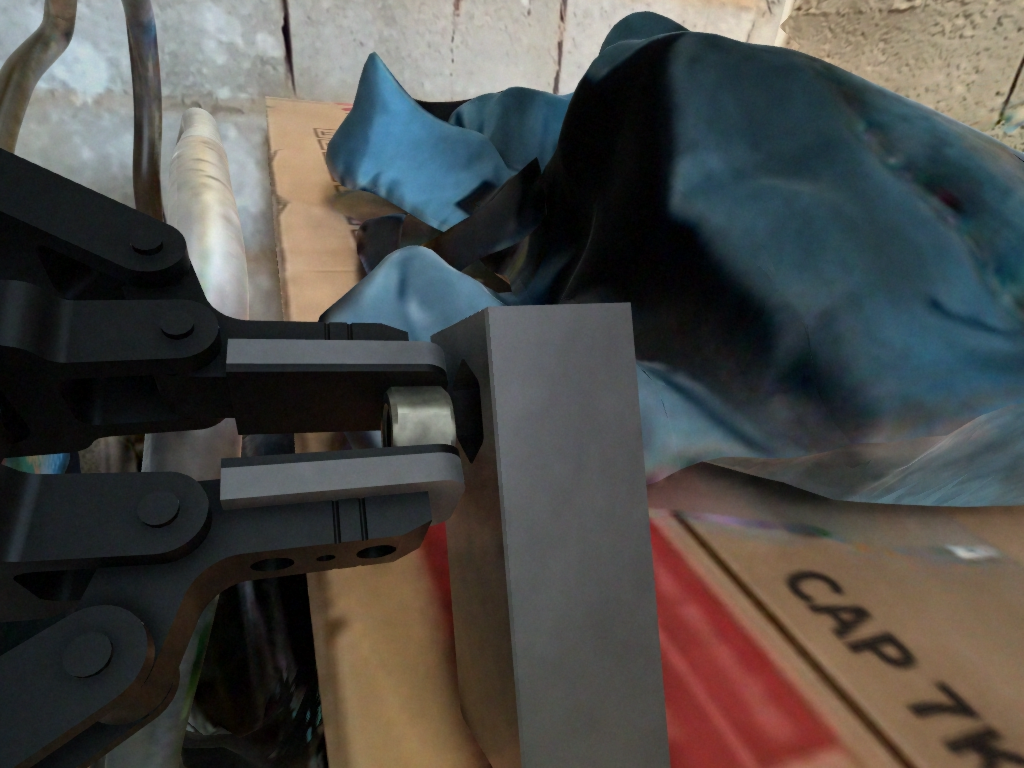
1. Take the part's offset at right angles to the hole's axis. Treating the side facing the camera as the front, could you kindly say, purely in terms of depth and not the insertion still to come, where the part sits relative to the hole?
Behind it

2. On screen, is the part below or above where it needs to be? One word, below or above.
below

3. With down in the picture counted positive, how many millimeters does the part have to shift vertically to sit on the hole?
-3.1 mm

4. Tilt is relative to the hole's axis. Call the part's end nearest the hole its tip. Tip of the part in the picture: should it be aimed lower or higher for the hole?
higher

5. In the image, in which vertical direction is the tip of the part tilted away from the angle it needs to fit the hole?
Down

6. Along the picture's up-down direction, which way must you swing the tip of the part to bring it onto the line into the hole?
Upward
